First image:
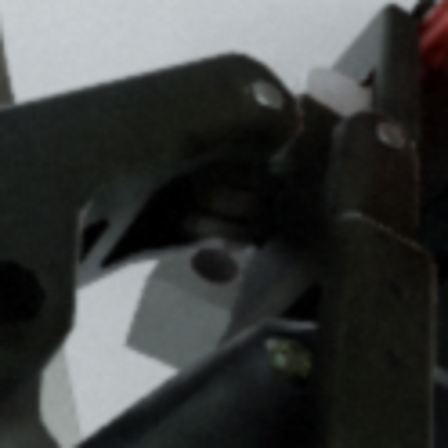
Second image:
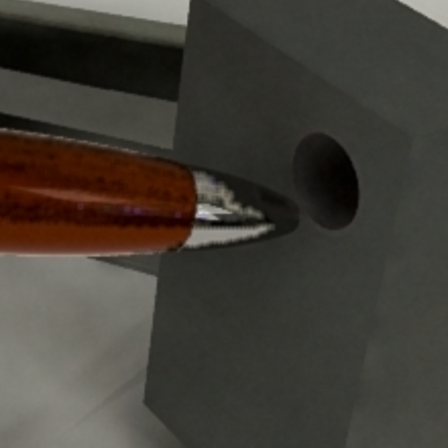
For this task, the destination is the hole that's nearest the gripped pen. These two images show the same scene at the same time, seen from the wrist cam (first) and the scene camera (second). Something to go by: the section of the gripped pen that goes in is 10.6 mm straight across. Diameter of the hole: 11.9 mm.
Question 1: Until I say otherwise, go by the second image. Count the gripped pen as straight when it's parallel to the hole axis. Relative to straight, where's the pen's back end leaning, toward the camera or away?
It's leaning away from the camera.
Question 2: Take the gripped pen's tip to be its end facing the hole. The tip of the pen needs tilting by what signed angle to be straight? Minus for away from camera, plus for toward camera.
-5.3°
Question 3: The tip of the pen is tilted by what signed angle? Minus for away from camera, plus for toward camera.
+5.3°
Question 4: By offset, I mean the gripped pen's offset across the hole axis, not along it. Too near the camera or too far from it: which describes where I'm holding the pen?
Too far from it.
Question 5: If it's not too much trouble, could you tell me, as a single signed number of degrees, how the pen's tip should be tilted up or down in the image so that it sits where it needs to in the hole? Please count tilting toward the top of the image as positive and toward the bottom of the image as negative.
+19.9°
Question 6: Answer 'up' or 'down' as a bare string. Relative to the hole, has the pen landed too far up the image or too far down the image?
down
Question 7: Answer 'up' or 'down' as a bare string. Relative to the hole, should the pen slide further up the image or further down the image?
up
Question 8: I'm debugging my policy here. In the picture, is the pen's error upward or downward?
Downward
